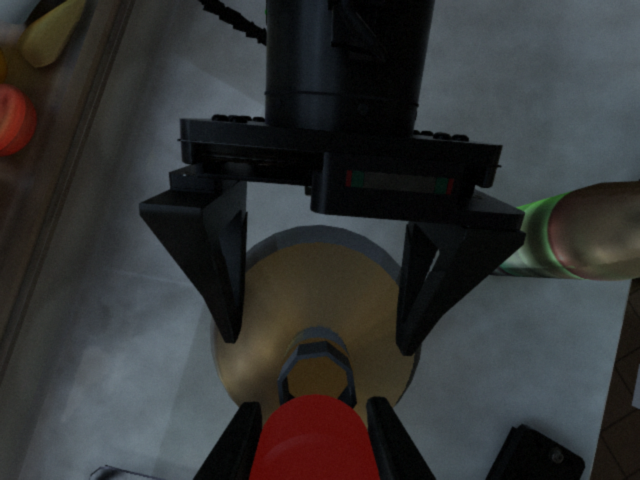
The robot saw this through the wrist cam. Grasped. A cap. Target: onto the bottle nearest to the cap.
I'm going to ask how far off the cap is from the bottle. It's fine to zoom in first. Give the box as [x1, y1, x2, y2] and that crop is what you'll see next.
[190, 270, 400, 480]
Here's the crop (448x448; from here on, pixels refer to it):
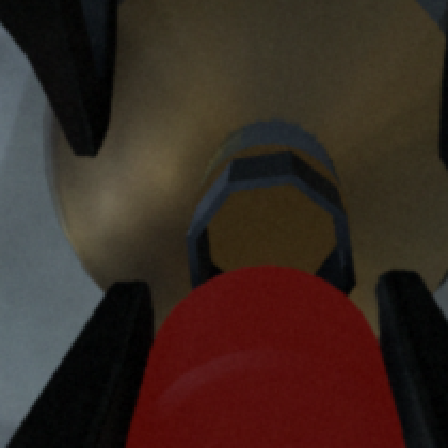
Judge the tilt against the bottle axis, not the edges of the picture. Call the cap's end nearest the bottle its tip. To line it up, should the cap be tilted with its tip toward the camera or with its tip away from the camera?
Tilt it 5° with its tip away from the camera.
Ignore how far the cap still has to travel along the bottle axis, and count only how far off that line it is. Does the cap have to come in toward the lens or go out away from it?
in
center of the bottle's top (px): (271, 261)
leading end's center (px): (265, 375)
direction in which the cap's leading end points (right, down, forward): [-0.02, -0.01, 1.00]
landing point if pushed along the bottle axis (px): (265, 337)
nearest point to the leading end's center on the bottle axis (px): (271, 291)
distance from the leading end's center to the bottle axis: 11.0 mm
